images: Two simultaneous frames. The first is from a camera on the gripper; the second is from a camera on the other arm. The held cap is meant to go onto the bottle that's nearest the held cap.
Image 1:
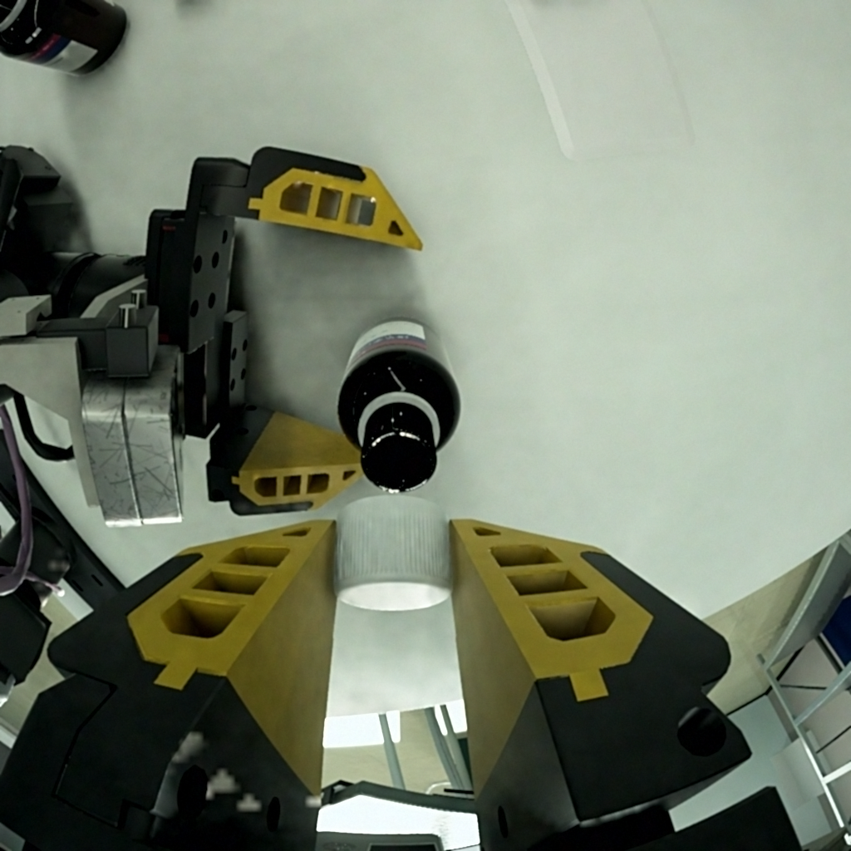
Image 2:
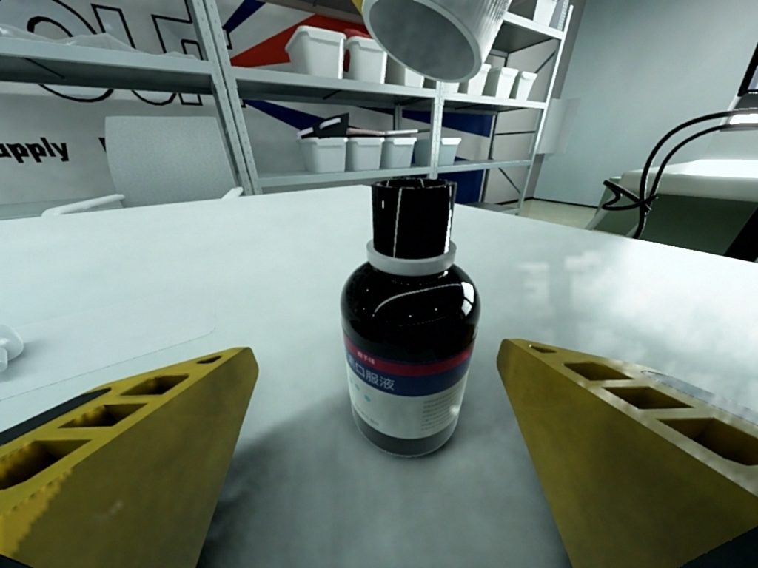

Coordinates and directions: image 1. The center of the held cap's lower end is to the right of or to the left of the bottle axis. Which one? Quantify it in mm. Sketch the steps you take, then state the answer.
Leading end at [392, 521], bottle at [398, 461]
Gap along the axis ≈ 27.6 mm
Pushed straight on, it lands at [393, 461]
Its miss has a component of 5.4 px to the left
Scale that way ≈ 3.32 px/mm
Offset = 5.4 / 3.32 = 1.6 mm
Final answer: 1.6 mm left

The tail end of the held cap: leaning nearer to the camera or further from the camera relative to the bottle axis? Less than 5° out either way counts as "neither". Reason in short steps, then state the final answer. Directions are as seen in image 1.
If it were straight, the held cap would be seen about 40° from end-on
It's seen about 64° from end-on
Its tail end leans 64 - 40 = 24° further from the camera, so its leading end points nearer to the camera
Final answer: Further

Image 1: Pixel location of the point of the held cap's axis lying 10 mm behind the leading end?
[392, 559]

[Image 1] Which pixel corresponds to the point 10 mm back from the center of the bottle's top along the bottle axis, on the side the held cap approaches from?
[398, 480]

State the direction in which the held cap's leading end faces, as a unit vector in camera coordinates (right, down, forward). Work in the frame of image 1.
[-0.05, -0.78, 0.62]

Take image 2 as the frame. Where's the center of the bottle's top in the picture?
[413, 182]

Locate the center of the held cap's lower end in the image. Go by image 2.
[421, 45]

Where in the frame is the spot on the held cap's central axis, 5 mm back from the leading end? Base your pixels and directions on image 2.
[432, 16]

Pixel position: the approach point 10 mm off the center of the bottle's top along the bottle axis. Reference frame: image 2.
[414, 140]

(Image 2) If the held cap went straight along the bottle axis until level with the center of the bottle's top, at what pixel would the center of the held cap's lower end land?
[415, 183]
